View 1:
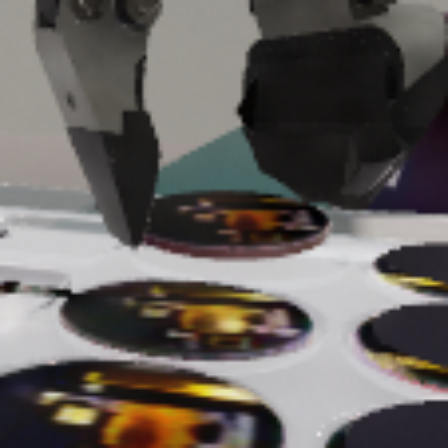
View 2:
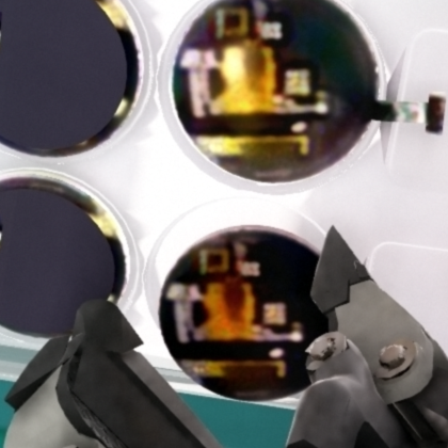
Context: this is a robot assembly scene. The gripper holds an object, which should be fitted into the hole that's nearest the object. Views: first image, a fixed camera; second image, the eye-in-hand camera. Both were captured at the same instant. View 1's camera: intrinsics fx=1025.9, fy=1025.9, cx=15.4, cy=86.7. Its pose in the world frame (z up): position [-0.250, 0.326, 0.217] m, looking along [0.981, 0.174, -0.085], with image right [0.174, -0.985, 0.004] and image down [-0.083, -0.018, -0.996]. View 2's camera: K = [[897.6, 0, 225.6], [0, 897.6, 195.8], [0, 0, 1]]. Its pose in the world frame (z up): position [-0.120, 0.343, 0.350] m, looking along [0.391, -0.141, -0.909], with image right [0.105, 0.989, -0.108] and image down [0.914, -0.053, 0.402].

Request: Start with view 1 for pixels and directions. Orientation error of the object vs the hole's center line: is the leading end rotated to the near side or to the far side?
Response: far side

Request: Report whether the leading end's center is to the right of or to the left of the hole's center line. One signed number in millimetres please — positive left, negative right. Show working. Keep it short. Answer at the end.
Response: Leading end at (227, 228), hole at (236, 251)
Gap along the axis ≈ 4.2 mm
Pushed straight in, it lands at (227, 246)
Its miss has a component of 8.9 px left
Scale that way ≈ 4.42 px/mm
Offset = 8.9 / 4.42 = 2.0 mm
Final answer: 2.0

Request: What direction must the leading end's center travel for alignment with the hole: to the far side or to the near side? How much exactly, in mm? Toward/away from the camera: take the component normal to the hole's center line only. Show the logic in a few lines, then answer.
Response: View 1: leading end at (227, 228), hole at (236, 251)
View 2: leading end at (253, 312), hole at (245, 290)
Let g be the gap along the axis, d the offset away from view 1's camera, and s the offset to the right in view 1
s ≈ -2.0 mm
In view 1 it looks 5.0 mm out along the axis: 0.97 g + 0.24 d = 5.0
In view 2 it looks 4.9 mm out along the axis: 0.5 g + 0.85 d + 0.18 s = 4.9
Solving: g = 4.2 mm, d = 3.7 mm
Final answer: near side, 3.7 mm

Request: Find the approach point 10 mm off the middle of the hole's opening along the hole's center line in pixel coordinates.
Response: (237, 208)

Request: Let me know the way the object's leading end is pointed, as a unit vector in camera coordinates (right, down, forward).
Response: [0.04, 0.99, 0.17]

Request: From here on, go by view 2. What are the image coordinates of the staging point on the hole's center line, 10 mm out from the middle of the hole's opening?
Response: (242, 311)

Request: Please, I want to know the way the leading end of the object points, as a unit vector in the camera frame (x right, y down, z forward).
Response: [0.09, -0.32, 0.94]

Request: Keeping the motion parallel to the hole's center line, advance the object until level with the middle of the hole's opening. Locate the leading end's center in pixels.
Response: (254, 304)
